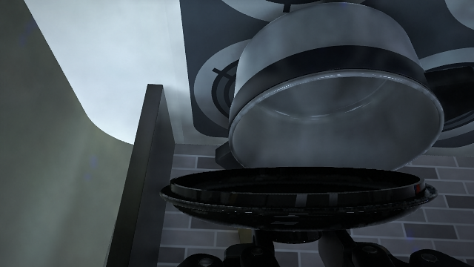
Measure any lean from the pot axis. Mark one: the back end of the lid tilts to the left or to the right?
left
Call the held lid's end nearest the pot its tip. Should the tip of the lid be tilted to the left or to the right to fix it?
The tip should be tilted to the left.
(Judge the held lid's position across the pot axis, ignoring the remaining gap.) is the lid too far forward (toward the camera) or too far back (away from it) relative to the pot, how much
too far forward, 30.9 mm
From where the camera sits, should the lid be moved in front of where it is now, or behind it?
behind
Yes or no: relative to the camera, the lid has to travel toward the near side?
No
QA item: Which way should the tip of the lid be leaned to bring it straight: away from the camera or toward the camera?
The tip should be leaned 32° away from the camera.
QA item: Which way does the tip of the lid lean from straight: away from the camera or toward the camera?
The tip leans 32° toward the camera.
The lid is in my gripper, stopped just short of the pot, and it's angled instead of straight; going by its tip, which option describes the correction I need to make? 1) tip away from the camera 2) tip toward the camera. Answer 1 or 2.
1
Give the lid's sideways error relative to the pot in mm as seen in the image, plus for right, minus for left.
-22.5 mm
